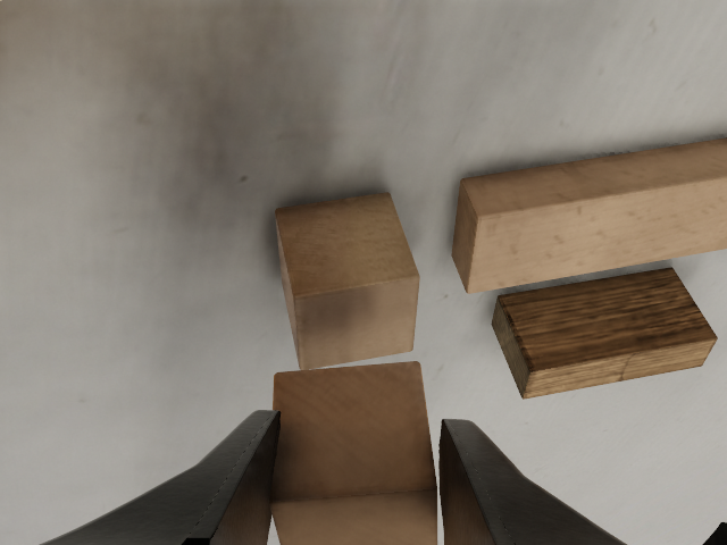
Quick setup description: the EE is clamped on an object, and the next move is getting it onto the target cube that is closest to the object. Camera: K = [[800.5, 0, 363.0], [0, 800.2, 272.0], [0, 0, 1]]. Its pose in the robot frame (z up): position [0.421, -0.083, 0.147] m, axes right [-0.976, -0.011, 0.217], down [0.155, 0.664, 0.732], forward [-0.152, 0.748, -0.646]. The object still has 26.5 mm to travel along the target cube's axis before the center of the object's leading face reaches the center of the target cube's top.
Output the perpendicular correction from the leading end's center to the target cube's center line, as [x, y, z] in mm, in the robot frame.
[-7.0, 6.5, 0.0]
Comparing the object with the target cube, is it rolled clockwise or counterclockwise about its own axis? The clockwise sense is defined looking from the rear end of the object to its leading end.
Counterclockwise
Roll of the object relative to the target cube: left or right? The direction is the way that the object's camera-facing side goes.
Left
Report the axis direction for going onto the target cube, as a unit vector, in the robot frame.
[0.00, 0.00, -1.00]
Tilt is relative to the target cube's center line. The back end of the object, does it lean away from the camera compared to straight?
No
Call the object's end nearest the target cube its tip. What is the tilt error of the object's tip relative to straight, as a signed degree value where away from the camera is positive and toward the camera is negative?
+7°
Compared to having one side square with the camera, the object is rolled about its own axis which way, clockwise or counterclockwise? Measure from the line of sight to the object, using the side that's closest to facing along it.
Counterclockwise
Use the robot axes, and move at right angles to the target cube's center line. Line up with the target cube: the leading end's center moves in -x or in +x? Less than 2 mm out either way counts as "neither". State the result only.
-x
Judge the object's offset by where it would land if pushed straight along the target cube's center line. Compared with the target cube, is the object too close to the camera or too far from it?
Too close
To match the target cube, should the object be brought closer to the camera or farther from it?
Farther
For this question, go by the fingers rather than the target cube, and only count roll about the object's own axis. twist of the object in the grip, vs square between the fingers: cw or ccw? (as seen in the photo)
ccw
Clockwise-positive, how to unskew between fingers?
+5°
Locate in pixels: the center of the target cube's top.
(357, 327)
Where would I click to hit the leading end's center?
(352, 410)
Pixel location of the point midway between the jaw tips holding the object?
(356, 429)
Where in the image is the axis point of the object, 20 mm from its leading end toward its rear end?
(356, 491)
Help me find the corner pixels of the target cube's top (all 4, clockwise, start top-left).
(292, 297), (422, 276), (414, 352), (299, 373)
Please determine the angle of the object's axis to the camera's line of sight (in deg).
52
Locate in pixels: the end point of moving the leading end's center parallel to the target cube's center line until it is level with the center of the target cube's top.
(328, 315)
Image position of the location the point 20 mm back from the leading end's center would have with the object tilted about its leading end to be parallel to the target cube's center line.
(373, 495)
